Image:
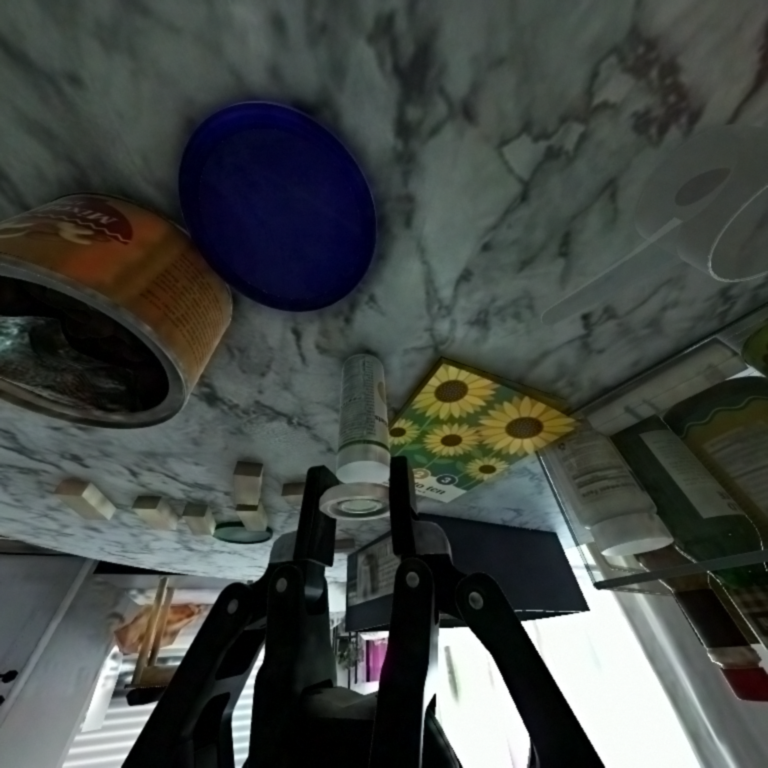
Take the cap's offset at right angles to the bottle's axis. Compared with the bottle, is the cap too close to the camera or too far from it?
Too close

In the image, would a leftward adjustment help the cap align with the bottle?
No

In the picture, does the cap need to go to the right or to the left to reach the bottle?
It needs to go to the right.

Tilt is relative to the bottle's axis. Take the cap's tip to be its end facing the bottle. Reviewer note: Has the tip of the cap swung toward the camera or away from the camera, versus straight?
The tip has swung 4° toward the camera.

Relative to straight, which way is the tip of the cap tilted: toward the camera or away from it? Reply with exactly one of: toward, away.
toward

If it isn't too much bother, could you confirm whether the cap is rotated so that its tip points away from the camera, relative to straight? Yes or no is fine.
No
